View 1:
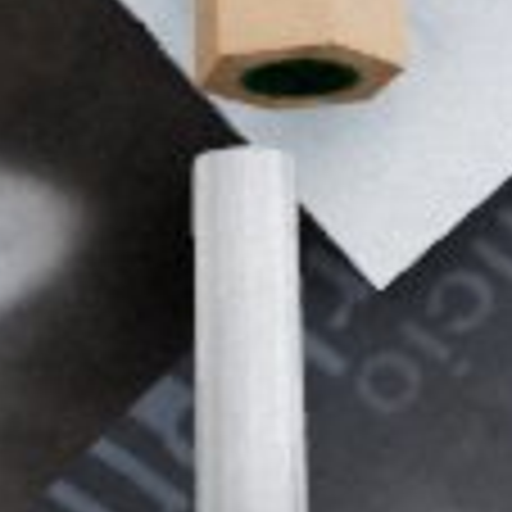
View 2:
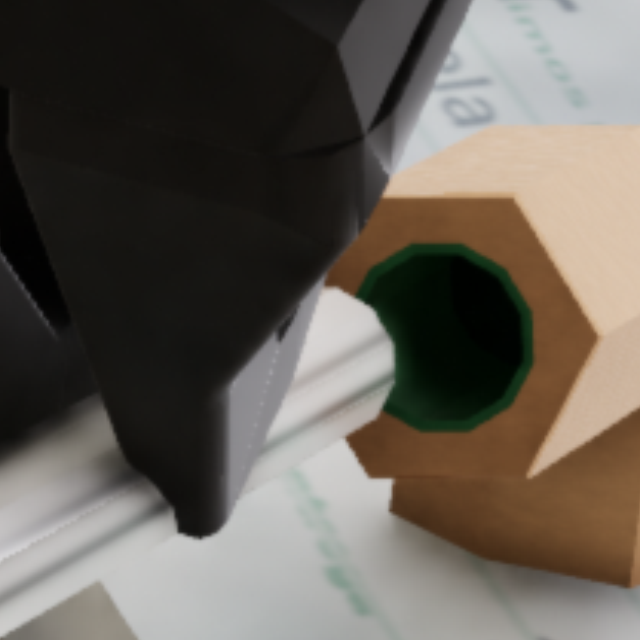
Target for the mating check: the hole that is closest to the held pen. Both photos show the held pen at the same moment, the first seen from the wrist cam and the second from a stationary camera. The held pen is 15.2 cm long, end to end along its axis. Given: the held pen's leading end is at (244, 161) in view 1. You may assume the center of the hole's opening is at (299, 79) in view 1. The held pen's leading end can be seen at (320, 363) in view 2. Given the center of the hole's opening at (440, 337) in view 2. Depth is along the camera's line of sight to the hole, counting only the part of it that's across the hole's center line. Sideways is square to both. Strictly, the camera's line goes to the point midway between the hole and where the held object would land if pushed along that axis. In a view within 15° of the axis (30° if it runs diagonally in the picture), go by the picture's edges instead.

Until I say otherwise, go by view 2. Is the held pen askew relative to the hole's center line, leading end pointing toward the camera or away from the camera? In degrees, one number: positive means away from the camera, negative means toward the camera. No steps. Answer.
0
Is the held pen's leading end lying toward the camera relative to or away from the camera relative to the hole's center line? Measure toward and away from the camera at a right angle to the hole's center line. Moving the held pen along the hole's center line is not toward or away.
Away
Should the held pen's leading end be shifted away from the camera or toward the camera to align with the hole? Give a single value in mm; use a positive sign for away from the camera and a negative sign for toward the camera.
-5.5
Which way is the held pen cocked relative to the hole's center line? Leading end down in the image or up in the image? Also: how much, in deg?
0°
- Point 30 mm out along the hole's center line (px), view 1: (309, 384)
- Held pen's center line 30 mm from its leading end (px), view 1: (251, 471)
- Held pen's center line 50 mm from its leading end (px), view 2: (99, 484)
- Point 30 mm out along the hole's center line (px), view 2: (317, 408)
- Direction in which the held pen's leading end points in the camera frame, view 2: [0.20, -0.17, 0.96]
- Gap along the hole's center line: 7.8 mm
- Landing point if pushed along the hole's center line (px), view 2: (352, 345)
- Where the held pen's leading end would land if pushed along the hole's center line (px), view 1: (243, 87)
